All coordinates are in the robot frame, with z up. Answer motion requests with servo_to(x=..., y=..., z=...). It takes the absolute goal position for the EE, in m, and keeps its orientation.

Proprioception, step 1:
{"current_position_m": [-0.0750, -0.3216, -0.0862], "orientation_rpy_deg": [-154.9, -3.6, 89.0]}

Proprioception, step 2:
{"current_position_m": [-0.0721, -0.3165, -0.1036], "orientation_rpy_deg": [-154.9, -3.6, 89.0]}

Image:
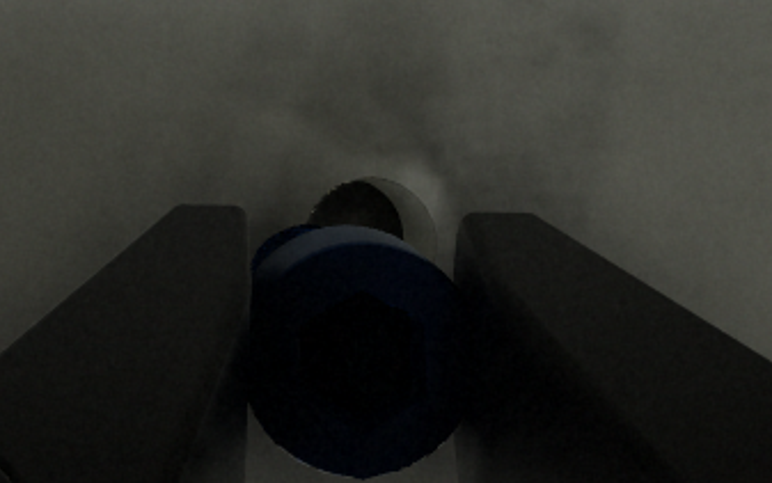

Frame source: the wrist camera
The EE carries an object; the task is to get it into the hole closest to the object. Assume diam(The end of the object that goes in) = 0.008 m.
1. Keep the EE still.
servo_to(x=-0.0721, y=-0.3165, z=-0.1036)
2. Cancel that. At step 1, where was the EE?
[-0.0750, -0.3216, -0.0862]
